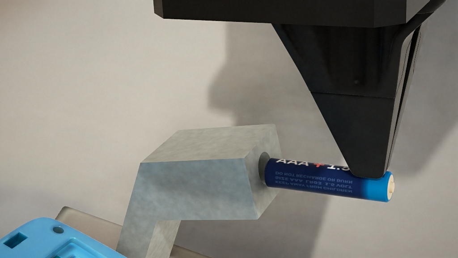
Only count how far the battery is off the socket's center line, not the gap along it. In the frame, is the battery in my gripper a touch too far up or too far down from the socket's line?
down
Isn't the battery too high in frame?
No
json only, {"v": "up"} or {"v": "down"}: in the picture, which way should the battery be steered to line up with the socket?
{"v": "up"}
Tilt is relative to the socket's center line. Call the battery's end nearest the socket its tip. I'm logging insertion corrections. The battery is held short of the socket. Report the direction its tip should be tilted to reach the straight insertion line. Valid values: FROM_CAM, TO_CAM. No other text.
FROM_CAM
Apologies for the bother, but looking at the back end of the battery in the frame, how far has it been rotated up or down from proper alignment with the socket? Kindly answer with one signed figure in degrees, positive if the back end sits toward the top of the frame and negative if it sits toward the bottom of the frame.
-8.5°
